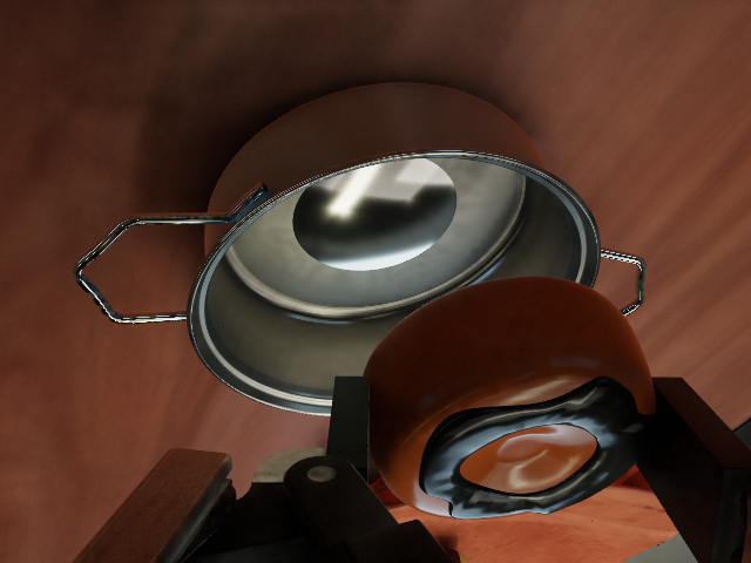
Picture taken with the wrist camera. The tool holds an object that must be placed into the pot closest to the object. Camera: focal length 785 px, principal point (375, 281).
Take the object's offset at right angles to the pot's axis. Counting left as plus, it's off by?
-16.9 mm
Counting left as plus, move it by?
16.9 mm
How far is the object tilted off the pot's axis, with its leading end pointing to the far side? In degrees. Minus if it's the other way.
4
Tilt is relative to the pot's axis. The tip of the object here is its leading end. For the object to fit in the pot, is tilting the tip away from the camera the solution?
No
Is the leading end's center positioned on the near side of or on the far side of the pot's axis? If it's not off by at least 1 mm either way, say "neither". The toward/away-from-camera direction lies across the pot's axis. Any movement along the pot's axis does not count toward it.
neither
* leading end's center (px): (490, 360)
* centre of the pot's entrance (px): (399, 309)
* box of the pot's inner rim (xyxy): [193, 157, 593, 413]
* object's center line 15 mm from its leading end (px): (509, 417)
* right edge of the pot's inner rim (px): (595, 253)
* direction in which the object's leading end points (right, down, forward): [-0.16, -0.73, 0.67]
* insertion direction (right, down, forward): [-0.18, -0.77, 0.62]
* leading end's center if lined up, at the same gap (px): (417, 381)
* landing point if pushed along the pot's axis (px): (467, 289)
